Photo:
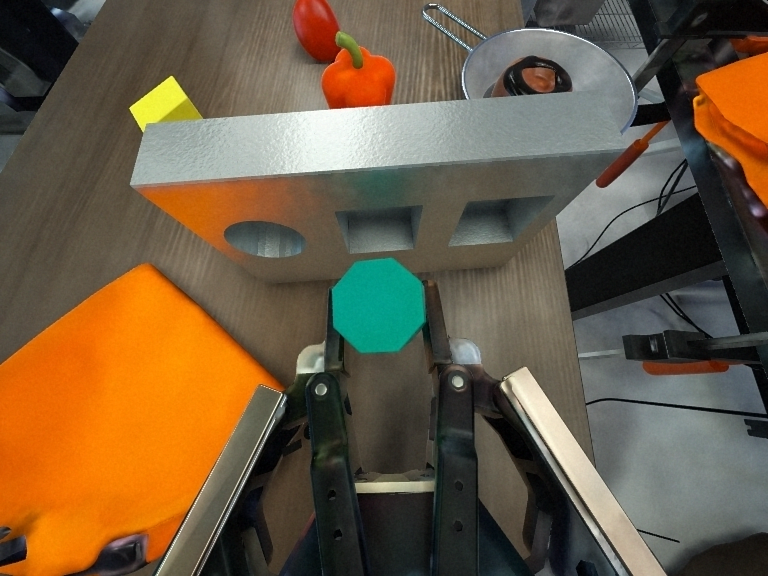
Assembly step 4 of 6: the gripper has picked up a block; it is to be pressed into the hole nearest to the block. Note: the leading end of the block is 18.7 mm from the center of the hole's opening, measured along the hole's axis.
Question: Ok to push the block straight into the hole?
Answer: Not yet. Tilt the block's tail end 11° towards the camera, pivoting on its leading end. Roll it 12° clockwise, as seen from its tail end. Then slide it straight in.
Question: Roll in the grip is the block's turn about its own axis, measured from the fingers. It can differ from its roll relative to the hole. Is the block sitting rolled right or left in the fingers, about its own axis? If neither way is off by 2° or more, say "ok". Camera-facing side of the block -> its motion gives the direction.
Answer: left
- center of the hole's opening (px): (380, 233)
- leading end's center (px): (384, 268)
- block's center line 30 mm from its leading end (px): (387, 332)
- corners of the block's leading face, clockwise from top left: (351, 261), (395, 256), (408, 273), (375, 276)
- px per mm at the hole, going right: 2.0
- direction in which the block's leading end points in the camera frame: [-0.06, -0.99, 0.12]
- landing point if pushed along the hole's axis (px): (381, 233)
